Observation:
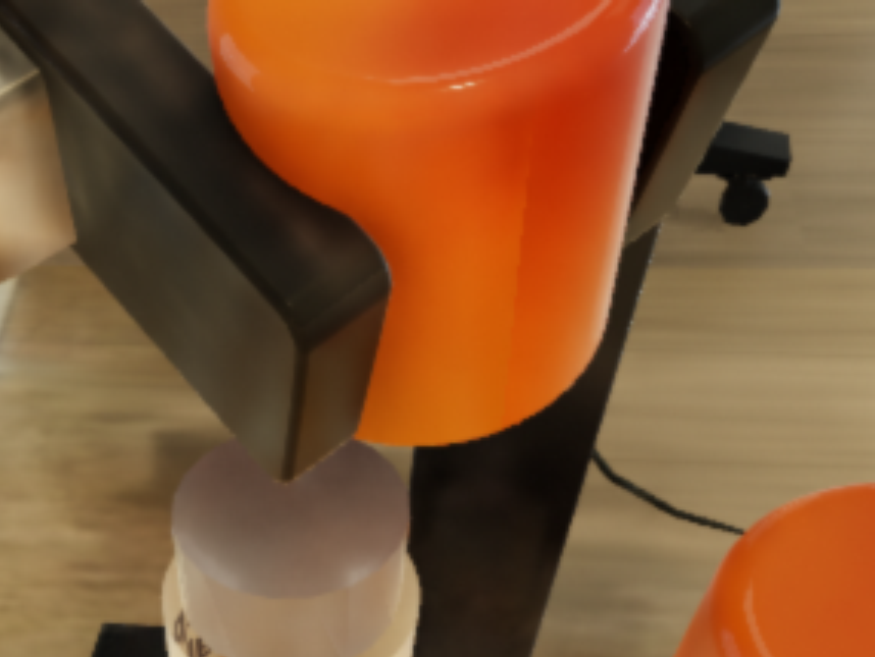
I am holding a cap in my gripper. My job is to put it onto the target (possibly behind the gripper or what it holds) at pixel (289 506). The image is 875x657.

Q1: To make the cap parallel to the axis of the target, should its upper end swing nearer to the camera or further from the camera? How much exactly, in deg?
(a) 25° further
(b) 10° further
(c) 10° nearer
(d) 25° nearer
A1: b
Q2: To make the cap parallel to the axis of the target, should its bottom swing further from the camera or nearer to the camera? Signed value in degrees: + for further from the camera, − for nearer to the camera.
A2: -10
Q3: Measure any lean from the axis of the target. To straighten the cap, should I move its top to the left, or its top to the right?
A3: Top to the right
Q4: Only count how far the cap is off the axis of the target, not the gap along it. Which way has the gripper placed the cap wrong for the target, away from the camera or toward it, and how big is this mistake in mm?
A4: Away from the camera, 4.5 mm.
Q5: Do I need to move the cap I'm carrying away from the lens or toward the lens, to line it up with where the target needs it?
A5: I need to move it toward the lens.
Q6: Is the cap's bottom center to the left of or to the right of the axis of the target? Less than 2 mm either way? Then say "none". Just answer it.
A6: Right
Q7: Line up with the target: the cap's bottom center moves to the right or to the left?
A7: Left
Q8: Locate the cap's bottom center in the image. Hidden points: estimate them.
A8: (426, 312)
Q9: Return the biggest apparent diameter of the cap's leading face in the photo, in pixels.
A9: 353 px
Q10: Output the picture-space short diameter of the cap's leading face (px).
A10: 258 px
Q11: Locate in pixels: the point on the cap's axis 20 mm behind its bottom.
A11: (427, 76)
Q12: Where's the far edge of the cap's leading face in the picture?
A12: (428, 188)
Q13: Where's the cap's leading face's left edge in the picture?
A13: (256, 322)
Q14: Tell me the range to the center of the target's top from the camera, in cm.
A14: 10.5 cm
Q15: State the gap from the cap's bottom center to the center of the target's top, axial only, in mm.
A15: 17.2 mm
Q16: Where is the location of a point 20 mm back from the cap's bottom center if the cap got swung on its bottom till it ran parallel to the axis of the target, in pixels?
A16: (460, 41)
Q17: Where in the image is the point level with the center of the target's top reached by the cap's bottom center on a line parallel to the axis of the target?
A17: (405, 475)
